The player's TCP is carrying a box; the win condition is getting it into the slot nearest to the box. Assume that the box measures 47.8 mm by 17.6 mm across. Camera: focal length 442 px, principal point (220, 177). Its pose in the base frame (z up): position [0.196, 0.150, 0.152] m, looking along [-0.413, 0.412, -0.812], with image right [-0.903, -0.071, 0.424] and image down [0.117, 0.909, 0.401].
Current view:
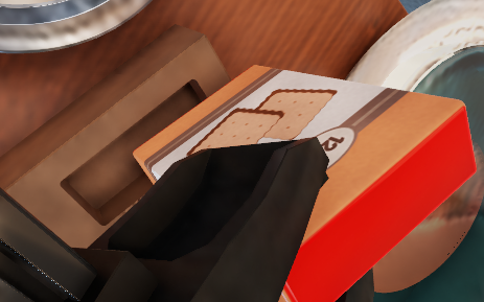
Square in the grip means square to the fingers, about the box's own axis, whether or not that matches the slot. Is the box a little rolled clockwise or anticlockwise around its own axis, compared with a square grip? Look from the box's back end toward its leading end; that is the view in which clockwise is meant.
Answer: Clockwise
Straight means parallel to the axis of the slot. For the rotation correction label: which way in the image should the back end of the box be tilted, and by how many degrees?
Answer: Left, 3°
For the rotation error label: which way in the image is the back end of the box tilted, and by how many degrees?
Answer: Right, 3°
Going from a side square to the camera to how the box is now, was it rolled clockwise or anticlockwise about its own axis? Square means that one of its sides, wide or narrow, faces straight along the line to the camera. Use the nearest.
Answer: Clockwise
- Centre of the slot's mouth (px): (147, 154)
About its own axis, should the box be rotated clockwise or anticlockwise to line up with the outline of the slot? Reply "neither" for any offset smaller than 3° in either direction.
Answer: Anticlockwise
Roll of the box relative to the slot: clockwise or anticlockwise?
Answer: Clockwise
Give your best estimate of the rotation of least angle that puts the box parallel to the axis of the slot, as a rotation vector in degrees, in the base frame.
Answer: [-6, 2, 0]
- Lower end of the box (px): (206, 128)
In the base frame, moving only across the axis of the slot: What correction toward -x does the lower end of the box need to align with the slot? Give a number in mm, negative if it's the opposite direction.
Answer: -17.9
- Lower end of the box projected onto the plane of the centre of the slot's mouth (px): (201, 124)
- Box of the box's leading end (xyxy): [129, 62, 274, 194]
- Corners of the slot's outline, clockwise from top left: (57, 183), (194, 77), (227, 128), (103, 227)
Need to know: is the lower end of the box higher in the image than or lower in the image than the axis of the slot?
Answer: Higher
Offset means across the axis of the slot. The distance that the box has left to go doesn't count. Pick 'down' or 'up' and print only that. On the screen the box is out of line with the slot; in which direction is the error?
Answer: up
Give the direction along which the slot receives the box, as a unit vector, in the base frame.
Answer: [0.00, 0.00, -1.00]
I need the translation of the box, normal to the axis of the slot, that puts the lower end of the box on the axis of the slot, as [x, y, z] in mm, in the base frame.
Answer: [17.9, 8.6, 0.0]
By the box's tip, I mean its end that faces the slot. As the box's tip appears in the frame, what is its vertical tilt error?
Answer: Tip tilted down
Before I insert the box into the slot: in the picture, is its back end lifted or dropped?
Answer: Lifted
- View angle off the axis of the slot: 27°
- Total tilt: 6°
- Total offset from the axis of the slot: 19.8 mm
